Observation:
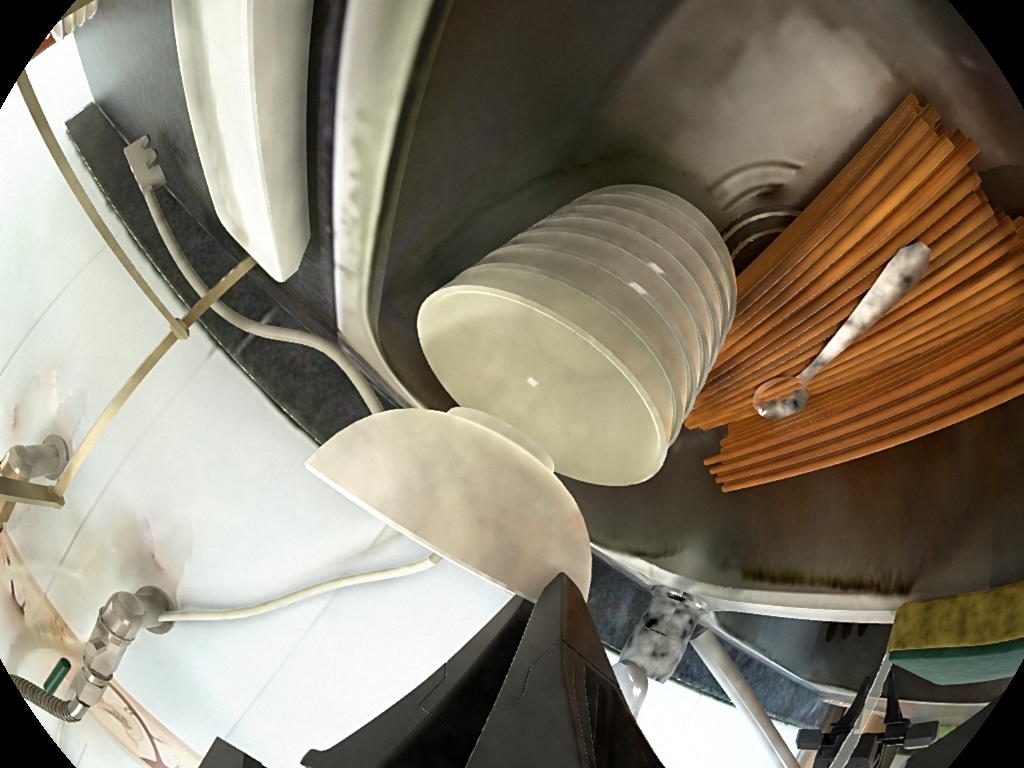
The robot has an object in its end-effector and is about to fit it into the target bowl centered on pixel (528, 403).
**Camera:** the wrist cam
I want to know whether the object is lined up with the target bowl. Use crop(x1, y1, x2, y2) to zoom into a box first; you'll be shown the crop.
crop(280, 170, 760, 650)
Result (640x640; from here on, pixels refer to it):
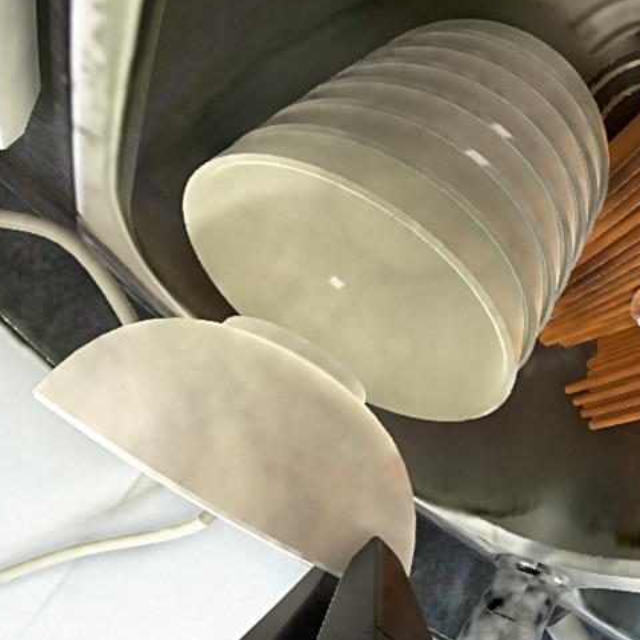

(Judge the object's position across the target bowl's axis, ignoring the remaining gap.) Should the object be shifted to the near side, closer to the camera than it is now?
Yes

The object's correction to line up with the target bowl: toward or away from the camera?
Toward

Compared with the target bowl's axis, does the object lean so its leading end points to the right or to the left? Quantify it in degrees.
5 degrees left
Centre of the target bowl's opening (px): (331, 311)
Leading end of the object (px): (292, 364)
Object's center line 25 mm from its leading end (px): (252, 434)
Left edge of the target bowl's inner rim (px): (188, 210)
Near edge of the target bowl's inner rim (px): (396, 219)
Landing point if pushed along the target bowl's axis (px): (323, 321)
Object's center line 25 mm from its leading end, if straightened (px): (245, 430)
